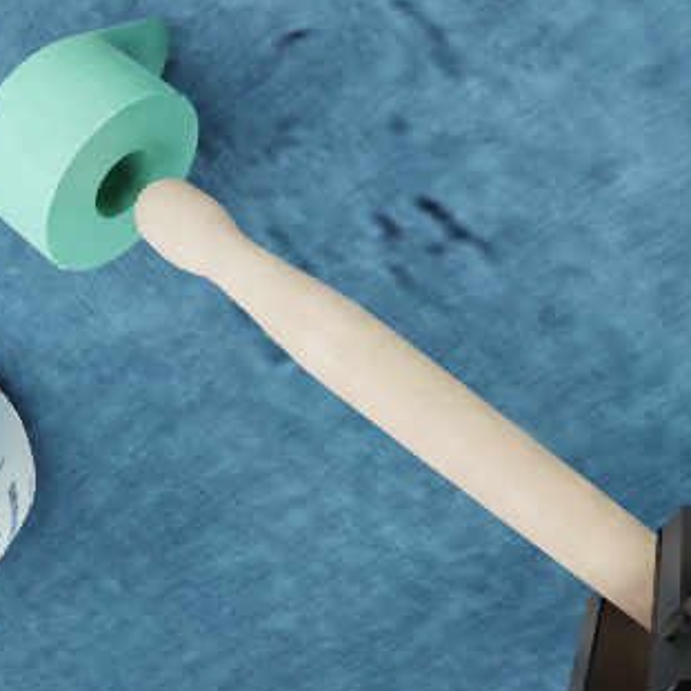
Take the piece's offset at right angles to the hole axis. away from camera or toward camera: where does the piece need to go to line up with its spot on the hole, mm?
toward camera, 1.5 mm

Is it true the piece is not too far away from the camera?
No

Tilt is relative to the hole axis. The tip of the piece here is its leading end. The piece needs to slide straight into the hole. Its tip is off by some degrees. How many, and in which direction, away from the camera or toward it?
8 degrees, toward the camera.

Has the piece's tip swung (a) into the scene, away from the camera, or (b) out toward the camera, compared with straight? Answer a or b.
b

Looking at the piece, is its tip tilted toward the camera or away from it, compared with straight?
toward

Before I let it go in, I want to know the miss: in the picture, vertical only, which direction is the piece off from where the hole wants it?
Up

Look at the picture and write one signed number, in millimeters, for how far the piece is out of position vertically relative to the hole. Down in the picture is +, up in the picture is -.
-0.7 mm

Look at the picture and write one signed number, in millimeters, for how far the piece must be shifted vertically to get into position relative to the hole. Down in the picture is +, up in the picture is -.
+0.7 mm
